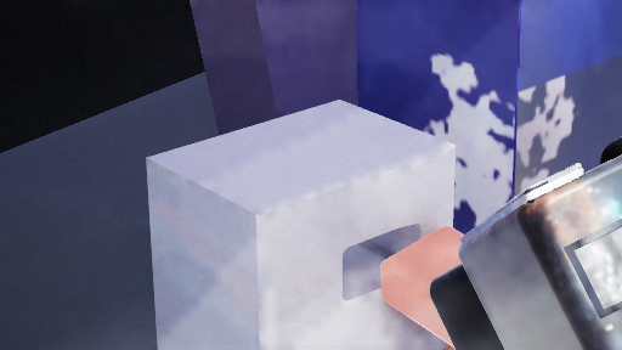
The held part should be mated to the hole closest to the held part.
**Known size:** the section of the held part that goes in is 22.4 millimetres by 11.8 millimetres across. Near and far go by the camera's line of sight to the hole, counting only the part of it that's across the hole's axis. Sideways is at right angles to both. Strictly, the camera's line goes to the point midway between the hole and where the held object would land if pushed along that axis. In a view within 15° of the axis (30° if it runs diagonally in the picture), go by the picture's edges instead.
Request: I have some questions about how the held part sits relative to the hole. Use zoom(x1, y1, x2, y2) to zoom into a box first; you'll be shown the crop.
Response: zoom(290, 100, 540, 350)
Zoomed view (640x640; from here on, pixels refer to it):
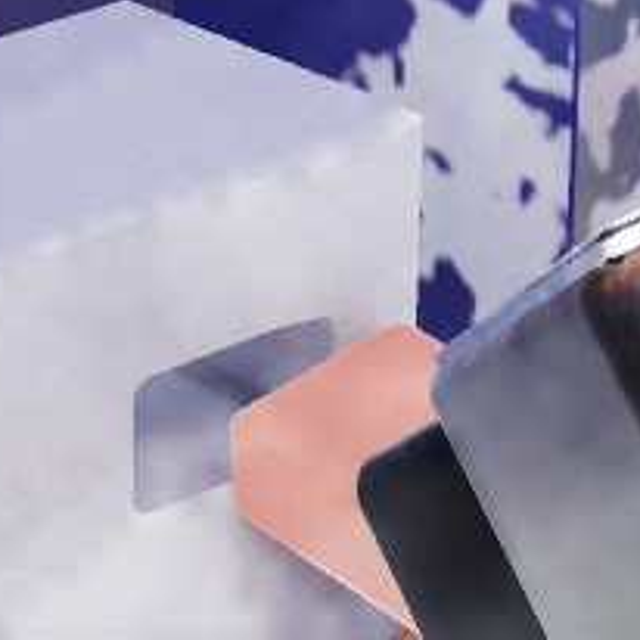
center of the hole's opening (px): [235, 412]
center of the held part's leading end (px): [314, 407]
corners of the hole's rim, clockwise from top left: [132, 383], [335, 305], [332, 440], [133, 523]
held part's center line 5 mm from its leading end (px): [352, 432]
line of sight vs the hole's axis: 49°
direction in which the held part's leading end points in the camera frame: [-0.64, -0.40, 0.65]

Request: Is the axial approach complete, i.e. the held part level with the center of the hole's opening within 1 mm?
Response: yes
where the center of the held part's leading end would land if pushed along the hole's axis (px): [306, 404]
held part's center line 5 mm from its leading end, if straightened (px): [352, 426]
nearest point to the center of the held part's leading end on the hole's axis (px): [243, 416]

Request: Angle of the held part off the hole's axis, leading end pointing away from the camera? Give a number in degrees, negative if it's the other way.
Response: -4

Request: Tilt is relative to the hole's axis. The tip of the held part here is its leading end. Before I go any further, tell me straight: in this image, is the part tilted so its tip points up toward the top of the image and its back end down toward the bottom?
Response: Yes

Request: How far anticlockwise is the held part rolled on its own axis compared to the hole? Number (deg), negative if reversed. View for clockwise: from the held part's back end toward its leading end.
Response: 10

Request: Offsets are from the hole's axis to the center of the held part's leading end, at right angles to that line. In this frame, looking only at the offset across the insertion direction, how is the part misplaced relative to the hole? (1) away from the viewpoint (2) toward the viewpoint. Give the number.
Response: 1
